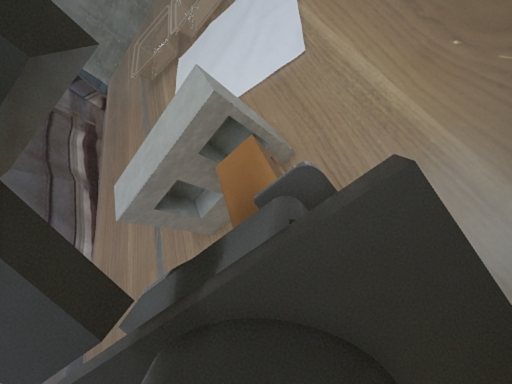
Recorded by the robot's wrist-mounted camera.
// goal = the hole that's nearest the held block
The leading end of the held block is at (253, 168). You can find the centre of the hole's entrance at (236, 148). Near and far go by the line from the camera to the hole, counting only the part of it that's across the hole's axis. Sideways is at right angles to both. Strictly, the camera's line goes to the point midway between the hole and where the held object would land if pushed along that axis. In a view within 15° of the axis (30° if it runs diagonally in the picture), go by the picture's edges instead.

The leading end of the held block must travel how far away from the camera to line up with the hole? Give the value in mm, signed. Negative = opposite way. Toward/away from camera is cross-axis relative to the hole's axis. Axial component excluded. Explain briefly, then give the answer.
Leading end at (253, 168), hole at (236, 148)
Gap along the axis ≈ 20.4 mm
Pushed straight in, it lands at (244, 153)
Its miss has a component of 8.1 px farther from the camera
Scale that way ≈ 0.84 px/mm
Offset = 8.1 / 0.84 = 9.6 mm
So: -9.6
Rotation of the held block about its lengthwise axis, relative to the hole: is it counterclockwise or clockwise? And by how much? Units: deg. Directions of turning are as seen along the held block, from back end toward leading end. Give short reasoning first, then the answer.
Across its leading end, its midline runs from (236, 182) to (270, 153)
Matched to the hole, that would run from (238, 183) to (269, 151)
So it's rolled about 7° clockwise
So: clockwise, 7°
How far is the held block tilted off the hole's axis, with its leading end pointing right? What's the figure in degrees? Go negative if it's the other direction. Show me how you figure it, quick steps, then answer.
Leading end at (253, 168)
20 mm back along its center line: (260, 183)
If it were straight, that would be at (263, 184)
The difference has a component of 1.7 px left
At about 1.27 px/mm, that's 1.7 / 1.27 = 1.3 mm
Its back end leans asin(1.3 / 20) = 4° that way, so its leading end points right
So: 4
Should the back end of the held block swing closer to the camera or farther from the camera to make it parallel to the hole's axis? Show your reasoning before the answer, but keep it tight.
If it were straight, the held block would be seen about 49° from end-on
It's seen about 41° from end-on
Its back end leans 49 - 41 = 8° closer to the camera, so its leading end points farther from the camera
So: farther
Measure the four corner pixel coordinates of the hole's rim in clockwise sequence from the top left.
(228, 115), (270, 144), (242, 174), (197, 153)
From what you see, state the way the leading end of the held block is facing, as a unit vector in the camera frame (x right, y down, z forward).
[-0.30, -0.66, 0.69]
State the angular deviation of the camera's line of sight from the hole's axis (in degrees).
43°
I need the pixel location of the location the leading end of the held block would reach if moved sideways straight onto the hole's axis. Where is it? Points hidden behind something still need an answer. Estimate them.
(245, 163)
